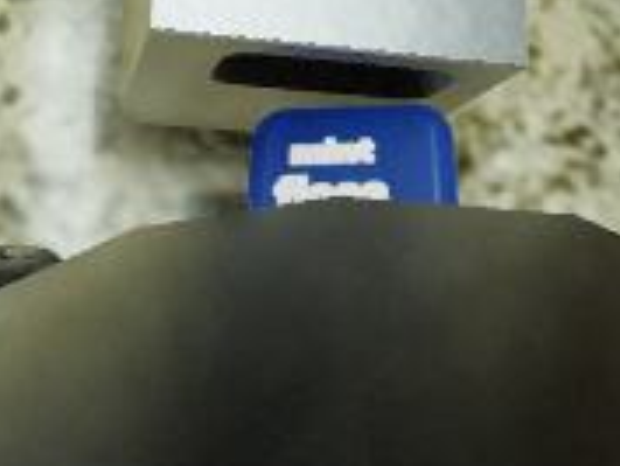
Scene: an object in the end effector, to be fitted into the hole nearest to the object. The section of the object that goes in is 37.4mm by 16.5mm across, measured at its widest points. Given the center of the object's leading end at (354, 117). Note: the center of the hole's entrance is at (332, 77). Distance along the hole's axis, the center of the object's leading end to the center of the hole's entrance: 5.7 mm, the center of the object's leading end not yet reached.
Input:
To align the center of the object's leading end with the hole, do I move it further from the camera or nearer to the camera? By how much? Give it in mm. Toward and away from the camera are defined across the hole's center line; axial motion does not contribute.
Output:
Can't tell exactly from this view: probably between 12.0 mm nearer and 1.0 mm nearer. A closer look or another angle would help.

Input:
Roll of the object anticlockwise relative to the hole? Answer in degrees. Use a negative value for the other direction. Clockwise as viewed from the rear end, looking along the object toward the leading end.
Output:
+23

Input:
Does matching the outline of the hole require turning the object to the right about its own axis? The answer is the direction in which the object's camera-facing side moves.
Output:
yes

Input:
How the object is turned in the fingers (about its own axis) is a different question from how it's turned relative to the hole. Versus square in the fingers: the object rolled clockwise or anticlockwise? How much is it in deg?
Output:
anticlockwise, 7°

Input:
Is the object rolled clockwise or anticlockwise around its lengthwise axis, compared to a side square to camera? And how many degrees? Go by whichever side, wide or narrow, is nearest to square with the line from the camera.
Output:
anticlockwise, 6°

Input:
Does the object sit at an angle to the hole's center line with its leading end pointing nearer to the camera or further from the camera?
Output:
further

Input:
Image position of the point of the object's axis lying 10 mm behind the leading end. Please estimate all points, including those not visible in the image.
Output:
(353, 167)

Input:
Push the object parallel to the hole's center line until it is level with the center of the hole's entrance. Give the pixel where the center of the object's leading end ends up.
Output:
(355, 87)
